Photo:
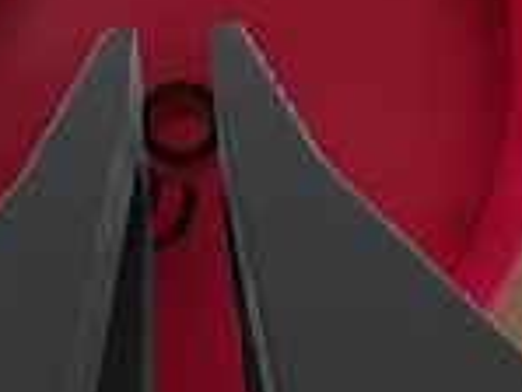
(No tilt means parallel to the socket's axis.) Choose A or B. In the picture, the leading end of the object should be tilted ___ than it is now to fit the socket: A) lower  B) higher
B

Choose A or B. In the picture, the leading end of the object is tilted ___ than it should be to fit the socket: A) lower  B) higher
A

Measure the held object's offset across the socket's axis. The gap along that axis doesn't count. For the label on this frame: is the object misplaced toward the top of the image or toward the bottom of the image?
Top

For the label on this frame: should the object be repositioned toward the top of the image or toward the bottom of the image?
Bottom

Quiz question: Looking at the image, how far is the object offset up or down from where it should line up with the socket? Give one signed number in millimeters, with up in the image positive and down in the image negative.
+6.5 mm

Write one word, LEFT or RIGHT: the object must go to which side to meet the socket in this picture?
LEFT

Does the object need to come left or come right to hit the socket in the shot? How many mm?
Left, 5.3 mm

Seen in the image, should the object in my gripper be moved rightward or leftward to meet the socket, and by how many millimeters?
Leftward, 5.3 mm

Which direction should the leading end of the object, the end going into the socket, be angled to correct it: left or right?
left

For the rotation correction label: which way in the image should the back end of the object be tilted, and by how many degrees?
Right, 12.3°

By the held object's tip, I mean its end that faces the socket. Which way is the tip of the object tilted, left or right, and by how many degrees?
Right, 12.3 degrees
